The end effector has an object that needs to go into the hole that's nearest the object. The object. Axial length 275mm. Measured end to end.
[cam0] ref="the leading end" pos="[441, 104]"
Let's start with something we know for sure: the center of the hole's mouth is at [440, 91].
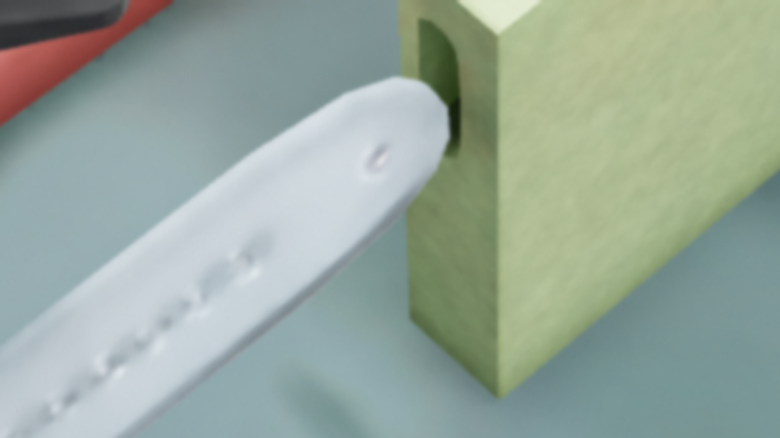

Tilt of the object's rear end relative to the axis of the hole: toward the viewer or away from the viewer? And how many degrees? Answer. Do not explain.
toward, 1°

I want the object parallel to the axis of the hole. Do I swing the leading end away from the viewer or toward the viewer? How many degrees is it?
toward, 1°

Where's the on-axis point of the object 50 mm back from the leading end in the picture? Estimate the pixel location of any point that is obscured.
[103, 365]

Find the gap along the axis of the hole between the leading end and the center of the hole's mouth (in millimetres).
2.2 mm

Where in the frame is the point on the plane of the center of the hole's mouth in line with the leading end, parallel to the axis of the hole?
[455, 93]

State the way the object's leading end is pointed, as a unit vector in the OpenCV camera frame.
[0.73, -0.59, 0.35]

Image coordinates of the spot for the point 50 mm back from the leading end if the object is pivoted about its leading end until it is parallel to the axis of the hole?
[104, 369]

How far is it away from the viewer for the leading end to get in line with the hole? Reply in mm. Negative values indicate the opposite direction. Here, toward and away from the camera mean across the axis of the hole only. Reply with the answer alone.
3.1

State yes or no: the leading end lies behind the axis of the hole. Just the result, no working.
no

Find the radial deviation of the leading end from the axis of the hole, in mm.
3.3 mm
